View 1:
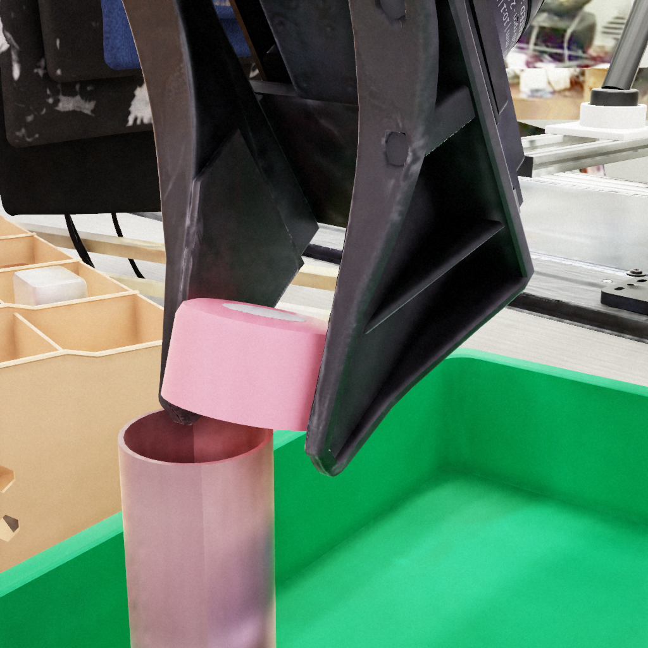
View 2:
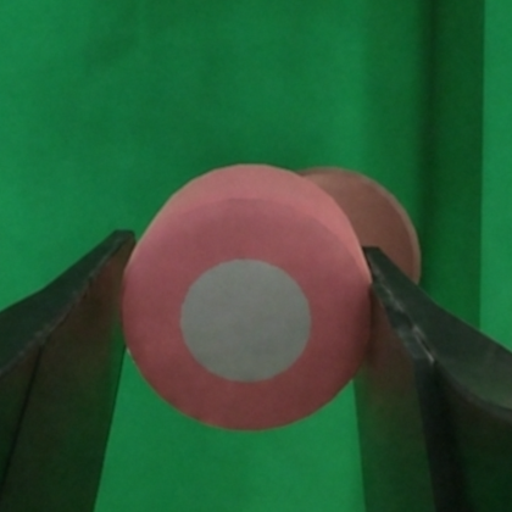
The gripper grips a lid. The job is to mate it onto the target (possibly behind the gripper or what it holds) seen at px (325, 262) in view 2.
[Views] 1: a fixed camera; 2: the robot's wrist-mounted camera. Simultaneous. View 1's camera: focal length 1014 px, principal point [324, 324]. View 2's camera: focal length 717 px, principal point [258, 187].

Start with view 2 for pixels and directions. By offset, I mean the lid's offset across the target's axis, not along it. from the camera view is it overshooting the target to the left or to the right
to the left
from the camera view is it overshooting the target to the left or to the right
to the left
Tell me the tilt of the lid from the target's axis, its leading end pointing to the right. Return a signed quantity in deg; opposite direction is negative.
2
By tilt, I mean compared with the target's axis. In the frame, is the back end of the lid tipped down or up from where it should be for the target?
down
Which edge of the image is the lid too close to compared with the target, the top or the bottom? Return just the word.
bottom
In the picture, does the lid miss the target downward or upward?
It misses downward in the picture.
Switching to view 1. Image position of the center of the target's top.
[196, 432]
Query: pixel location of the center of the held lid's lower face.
[246, 407]
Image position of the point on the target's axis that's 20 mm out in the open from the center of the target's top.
[193, 362]
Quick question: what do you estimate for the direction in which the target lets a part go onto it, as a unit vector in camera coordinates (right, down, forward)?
[0.00, 0.95, 0.30]
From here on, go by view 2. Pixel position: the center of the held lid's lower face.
[251, 272]
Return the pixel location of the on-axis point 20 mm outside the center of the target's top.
[336, 266]
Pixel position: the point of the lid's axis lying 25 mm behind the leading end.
[245, 321]
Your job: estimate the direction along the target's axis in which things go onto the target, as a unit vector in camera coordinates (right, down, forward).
[-0.01, 0.07, 1.00]
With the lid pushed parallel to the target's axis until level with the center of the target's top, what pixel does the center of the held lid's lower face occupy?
[251, 270]
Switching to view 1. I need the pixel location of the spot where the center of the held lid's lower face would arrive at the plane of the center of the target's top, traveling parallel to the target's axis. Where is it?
[247, 444]
